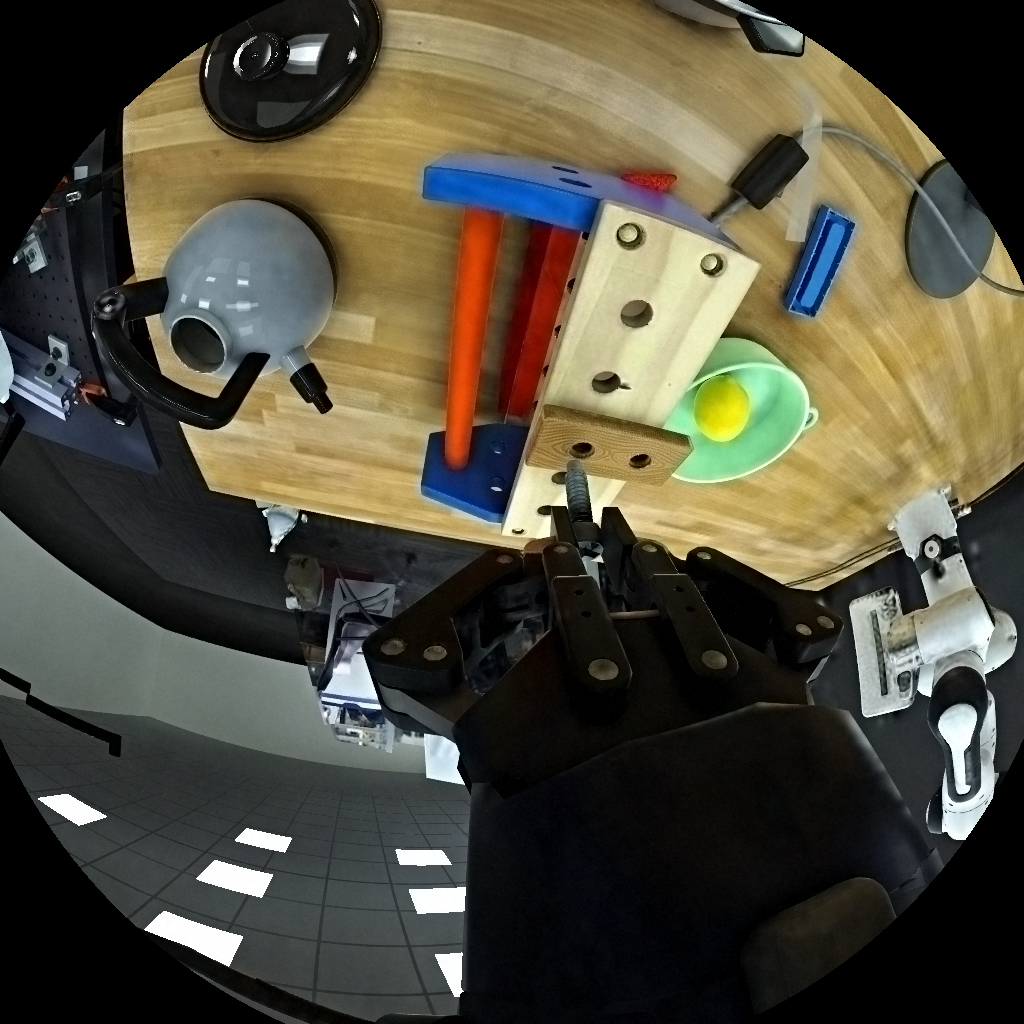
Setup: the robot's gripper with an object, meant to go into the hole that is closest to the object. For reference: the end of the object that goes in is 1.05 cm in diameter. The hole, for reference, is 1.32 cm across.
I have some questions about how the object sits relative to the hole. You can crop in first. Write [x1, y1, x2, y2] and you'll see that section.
[520, 410, 640, 530]
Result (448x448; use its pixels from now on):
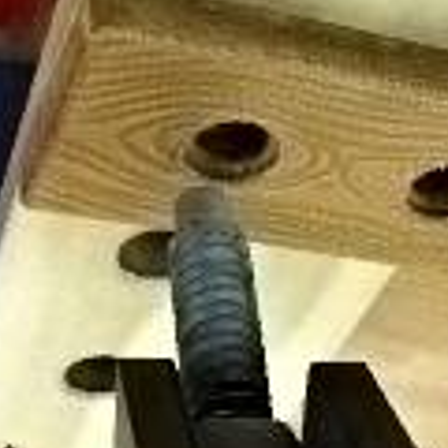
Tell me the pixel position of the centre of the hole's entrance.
(231, 153)
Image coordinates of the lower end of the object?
(202, 205)
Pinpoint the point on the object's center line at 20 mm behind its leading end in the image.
(216, 316)
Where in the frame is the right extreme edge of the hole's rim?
(277, 148)
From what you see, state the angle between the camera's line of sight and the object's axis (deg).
46
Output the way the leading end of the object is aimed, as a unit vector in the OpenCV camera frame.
[0.01, -0.80, 0.60]
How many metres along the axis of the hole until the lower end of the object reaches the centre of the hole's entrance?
0.0103 m
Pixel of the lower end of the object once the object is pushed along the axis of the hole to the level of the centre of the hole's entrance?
(195, 148)
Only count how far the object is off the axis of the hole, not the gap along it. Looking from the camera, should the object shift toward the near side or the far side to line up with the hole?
Far side
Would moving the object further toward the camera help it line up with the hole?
No
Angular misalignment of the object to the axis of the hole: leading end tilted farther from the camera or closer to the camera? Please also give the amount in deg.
6° farther
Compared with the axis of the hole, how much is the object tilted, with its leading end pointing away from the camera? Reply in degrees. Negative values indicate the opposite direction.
6
